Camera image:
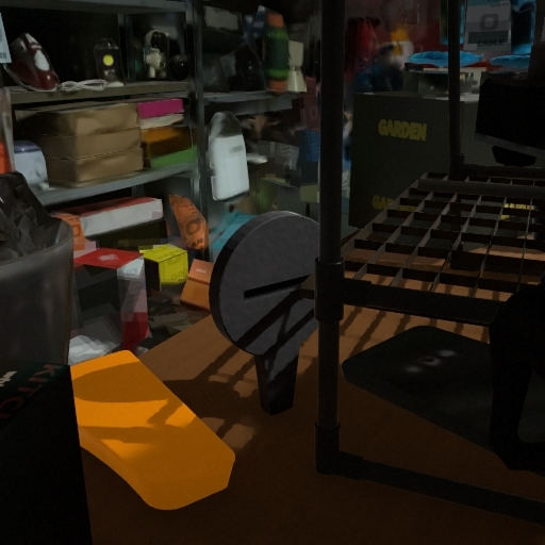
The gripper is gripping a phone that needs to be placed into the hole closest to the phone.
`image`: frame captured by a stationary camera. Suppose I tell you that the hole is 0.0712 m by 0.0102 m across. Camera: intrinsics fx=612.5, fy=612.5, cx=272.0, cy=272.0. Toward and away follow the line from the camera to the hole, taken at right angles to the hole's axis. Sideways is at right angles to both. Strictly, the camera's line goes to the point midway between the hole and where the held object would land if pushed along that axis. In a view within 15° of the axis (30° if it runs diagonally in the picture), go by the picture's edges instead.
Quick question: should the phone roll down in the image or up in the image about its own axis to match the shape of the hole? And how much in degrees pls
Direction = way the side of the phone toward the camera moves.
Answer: up, 8 degrees
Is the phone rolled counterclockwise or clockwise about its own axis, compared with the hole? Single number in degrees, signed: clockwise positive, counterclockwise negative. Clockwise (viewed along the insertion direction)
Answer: -8
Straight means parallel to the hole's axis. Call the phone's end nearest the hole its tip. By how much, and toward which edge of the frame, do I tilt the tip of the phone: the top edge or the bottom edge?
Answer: 5° toward the top edge
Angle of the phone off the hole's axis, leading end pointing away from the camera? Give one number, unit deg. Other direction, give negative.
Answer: +7
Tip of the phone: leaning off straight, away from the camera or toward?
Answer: Away
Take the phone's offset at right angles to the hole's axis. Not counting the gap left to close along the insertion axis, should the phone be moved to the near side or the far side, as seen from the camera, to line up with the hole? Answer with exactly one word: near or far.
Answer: far
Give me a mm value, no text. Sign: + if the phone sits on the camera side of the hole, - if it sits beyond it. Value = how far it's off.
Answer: 13.2
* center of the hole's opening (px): [282, 287]
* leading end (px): [380, 348]
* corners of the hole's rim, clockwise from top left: [243, 291], [318, 272], [318, 284], [244, 303]
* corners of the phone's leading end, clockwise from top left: [339, 360], [415, 324], [417, 337], [342, 375]
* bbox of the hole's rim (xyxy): [243, 272, 318, 303]
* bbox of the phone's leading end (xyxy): [339, 324, 417, 375]
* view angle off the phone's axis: 44 degrees
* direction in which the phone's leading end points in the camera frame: [-0.52, -0.15, 0.84]
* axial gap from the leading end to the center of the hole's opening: 120.4 mm
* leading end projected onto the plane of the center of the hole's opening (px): [267, 289]
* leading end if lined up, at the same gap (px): [397, 344]
